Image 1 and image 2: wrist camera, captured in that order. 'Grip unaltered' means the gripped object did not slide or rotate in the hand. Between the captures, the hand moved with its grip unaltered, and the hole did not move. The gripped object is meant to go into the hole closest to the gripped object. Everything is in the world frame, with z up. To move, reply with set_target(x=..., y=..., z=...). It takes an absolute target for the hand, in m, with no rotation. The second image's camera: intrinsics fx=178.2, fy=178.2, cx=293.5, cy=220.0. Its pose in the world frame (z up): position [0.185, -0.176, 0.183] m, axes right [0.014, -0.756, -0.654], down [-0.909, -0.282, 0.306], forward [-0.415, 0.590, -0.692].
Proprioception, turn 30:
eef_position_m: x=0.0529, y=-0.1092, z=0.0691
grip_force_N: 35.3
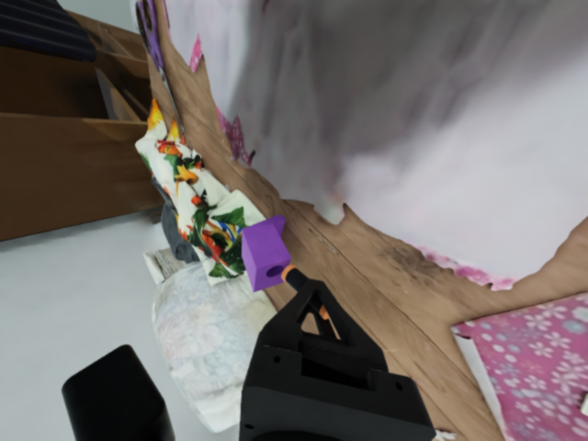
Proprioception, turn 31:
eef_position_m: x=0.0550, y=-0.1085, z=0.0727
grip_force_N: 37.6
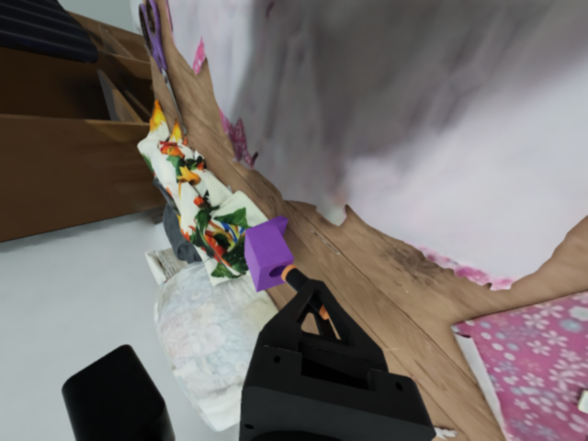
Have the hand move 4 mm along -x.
set_target(x=0.0510, y=-0.1085, z=0.0727)
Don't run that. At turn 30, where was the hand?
x=0.0529, y=-0.1092, z=0.0691
